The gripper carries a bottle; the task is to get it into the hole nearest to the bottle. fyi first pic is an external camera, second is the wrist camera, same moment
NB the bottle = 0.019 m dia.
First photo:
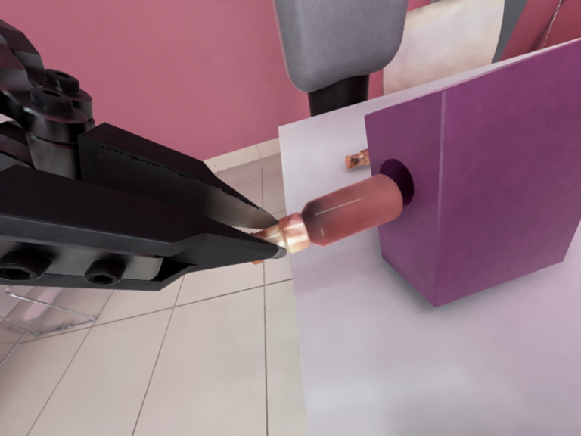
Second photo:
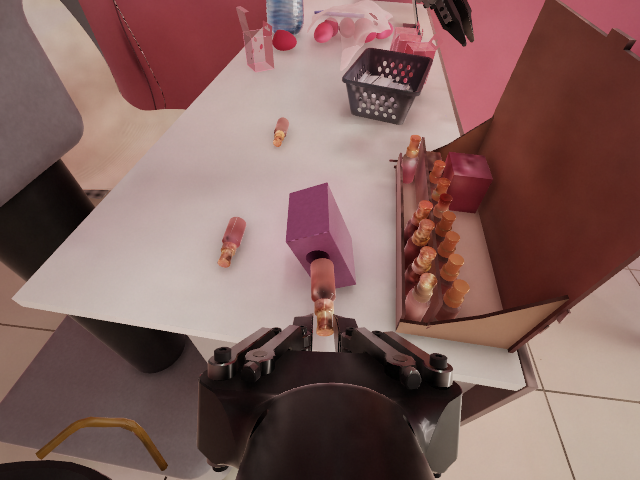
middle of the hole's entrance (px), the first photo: x=394, y=183
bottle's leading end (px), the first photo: x=387, y=195
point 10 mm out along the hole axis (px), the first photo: x=371, y=192
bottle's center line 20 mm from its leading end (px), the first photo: x=340, y=213
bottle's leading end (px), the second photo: x=321, y=263
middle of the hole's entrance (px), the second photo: x=317, y=257
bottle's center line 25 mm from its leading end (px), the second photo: x=323, y=290
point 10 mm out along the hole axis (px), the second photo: x=317, y=267
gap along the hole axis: 5.0 mm
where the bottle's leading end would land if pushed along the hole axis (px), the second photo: x=321, y=259
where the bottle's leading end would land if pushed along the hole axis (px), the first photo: x=399, y=191

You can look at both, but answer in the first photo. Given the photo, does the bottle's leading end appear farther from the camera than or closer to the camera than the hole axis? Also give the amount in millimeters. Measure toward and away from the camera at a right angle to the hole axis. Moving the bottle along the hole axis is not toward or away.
1.3 mm closer
